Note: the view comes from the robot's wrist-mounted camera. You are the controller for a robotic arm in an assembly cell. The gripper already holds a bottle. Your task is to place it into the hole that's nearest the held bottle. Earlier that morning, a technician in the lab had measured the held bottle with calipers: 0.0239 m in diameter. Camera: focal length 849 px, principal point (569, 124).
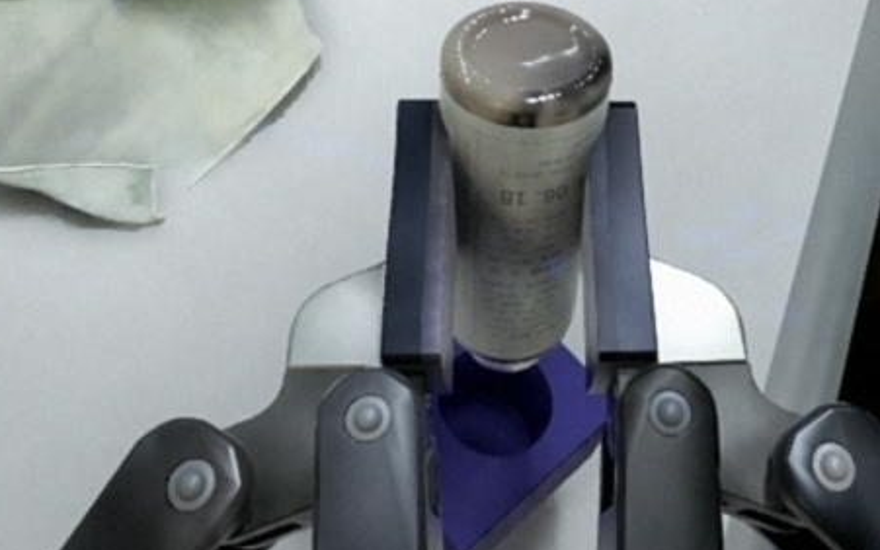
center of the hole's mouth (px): (495, 398)
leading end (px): (507, 334)
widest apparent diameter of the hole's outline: 118 px
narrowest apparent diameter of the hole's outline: 108 px

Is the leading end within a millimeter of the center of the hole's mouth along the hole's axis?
no
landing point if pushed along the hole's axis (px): (483, 392)
